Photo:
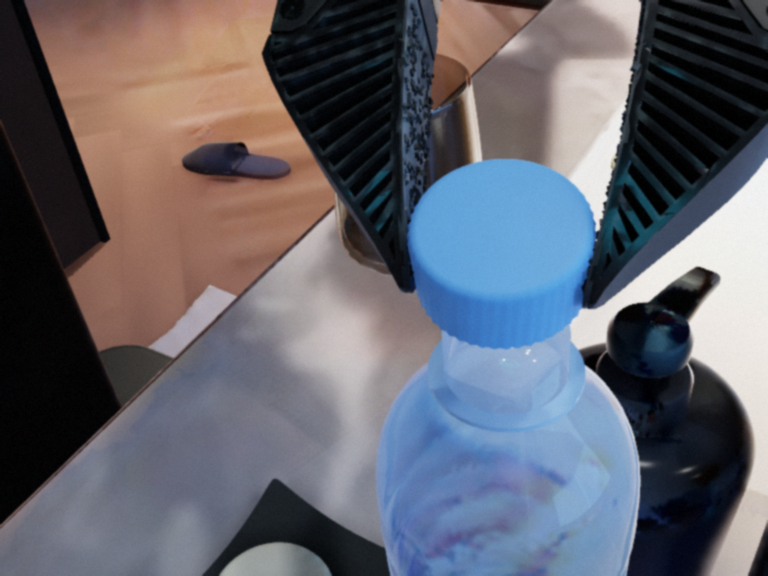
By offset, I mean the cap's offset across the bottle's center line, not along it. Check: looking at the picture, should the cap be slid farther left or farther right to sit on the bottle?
Farther right
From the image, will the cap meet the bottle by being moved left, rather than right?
No
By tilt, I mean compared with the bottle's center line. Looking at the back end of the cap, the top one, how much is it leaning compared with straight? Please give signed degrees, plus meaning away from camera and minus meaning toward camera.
-14°
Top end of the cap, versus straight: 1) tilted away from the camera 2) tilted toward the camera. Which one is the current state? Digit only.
2
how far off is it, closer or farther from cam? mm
closer, 8.8 mm
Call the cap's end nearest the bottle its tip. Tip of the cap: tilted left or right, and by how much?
Right by 2°
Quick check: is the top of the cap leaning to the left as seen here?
Yes.
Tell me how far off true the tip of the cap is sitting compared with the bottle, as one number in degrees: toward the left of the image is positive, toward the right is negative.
-2°
